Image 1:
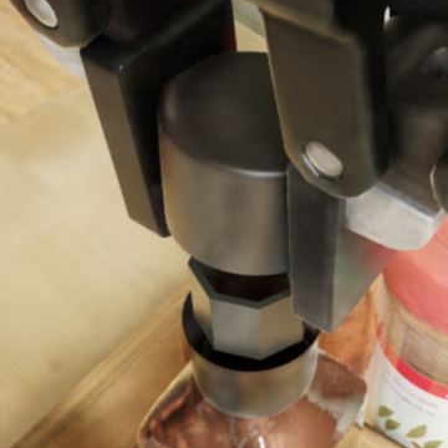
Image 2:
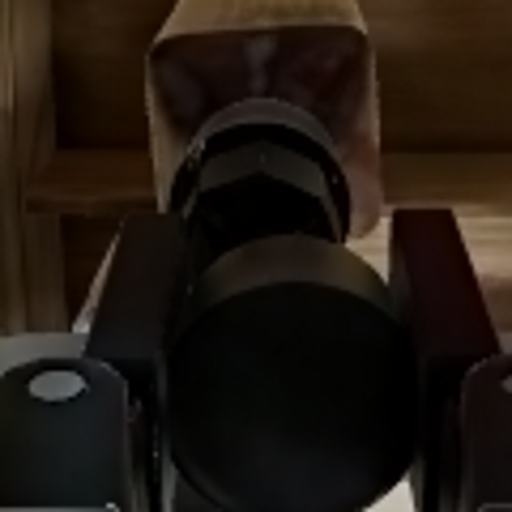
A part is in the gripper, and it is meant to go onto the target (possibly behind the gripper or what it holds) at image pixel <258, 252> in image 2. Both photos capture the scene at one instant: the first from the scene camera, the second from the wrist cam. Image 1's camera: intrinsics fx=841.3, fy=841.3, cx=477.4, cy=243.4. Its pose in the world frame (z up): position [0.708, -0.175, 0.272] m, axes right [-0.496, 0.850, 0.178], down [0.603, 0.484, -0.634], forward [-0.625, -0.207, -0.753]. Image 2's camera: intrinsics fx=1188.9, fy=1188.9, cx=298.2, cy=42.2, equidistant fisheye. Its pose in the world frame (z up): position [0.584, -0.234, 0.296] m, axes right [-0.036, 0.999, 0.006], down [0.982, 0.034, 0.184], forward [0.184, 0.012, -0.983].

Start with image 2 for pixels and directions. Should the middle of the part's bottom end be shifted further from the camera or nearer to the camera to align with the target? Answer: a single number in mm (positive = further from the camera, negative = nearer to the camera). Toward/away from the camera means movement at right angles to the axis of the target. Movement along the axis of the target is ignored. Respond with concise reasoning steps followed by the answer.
Image 2: leading end at (290, 344), target at (258, 252)
Image 1: leading end at (255, 211), target at (254, 258)
Let g be the gap along the axis, d the offset away from image 2's camera, and s the offset to the right in image 2
s ≈ 4.2 mm
In image 2 it looks 10.3 mm out along the axis: 0.35 g + 0.93 d - 0.04 s = 10.3
In image 1 it looks 7.2 mm out along the axis: 0.62 g - 0.59 d - 0.52 s = 7.2
Solving: g = 19.0 mm, d = 4.1 mm
So: -4.1
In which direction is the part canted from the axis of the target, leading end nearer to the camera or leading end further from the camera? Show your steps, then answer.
Leading end at (290, 344)
20 mm back along its center line: (292, 413)
If it were straight, that would be at (290, 429)
The difference has a component of 15.6 px nearer to the camera
At about 8.8 px/mm, that's 15.6 / 8.8 = 1.8 mm
Its rear end leans asin(1.8 / 20) = 5° that way, so its leading end points further from the camera
So: Further
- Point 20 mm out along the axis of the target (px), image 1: (251, 178)
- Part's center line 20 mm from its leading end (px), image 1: (262, 106)
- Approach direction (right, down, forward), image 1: [-0.18, 0.63, 0.75]
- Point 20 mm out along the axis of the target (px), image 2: (254, 314)
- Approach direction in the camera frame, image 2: [-0.01, -0.18, 0.98]
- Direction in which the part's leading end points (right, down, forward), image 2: [-0.01, -0.10, 1.00]
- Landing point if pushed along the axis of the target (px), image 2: (290, 282)
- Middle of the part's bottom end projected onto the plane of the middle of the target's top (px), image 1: (258, 285)
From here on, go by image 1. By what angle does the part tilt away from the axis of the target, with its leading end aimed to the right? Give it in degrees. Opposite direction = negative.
-4
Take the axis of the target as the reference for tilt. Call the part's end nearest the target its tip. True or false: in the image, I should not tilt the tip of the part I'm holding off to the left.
True
